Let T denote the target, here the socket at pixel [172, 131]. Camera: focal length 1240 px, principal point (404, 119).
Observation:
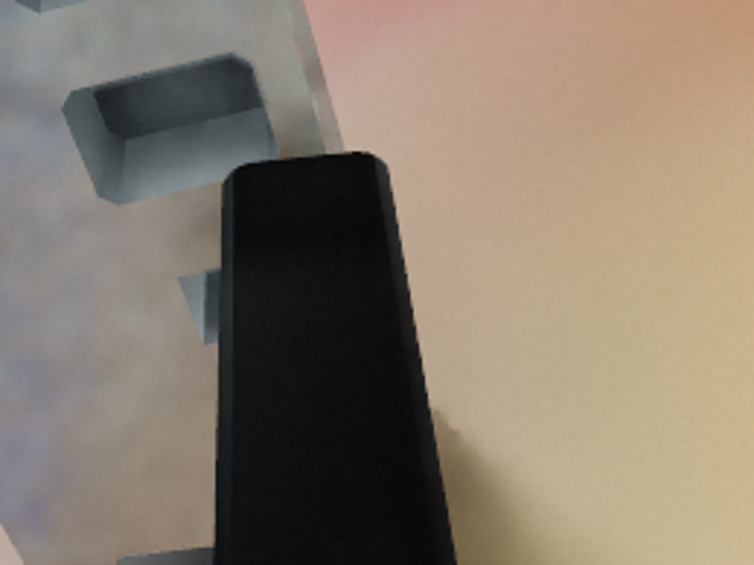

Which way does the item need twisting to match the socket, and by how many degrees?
Counterclockwise, 9°

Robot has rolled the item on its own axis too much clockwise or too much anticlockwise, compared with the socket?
clockwise

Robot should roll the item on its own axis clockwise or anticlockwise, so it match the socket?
anticlockwise

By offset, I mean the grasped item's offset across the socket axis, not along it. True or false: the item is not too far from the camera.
False

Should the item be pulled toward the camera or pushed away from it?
pulled

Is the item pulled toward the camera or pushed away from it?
pushed

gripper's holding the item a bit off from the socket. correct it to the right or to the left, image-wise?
to the left

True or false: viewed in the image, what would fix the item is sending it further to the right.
False

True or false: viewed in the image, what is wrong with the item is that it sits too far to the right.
True
